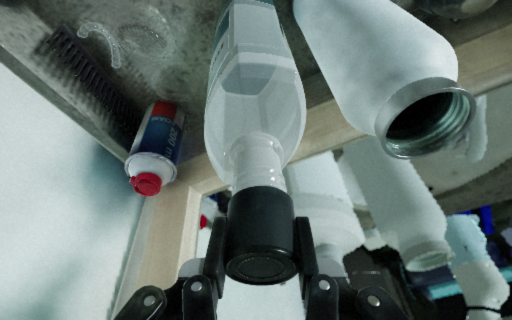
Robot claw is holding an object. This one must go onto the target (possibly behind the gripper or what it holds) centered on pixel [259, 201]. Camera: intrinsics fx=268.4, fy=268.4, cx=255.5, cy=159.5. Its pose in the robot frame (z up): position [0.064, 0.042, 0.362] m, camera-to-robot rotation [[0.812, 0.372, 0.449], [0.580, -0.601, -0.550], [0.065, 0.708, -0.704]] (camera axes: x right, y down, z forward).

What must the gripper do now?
Swing the object's rear end 5° right and 3° away from the camera, pivoting on its leading end. Then push it straight on.
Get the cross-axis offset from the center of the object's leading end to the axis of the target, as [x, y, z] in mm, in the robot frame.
[0.2, -0.9, 0.0]
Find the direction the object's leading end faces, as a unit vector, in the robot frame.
[0.09, 0.01, -1.00]
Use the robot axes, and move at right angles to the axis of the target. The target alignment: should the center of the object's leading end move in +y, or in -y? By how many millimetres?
0.9 mm -y
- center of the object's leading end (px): [261, 207]
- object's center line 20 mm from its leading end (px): [261, 235]
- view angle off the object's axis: 52°
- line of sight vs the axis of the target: 54°
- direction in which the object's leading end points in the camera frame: [0.02, -0.67, 0.74]
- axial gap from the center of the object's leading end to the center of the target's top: 5.3 mm
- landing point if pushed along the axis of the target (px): [260, 200]
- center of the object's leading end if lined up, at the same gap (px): [260, 207]
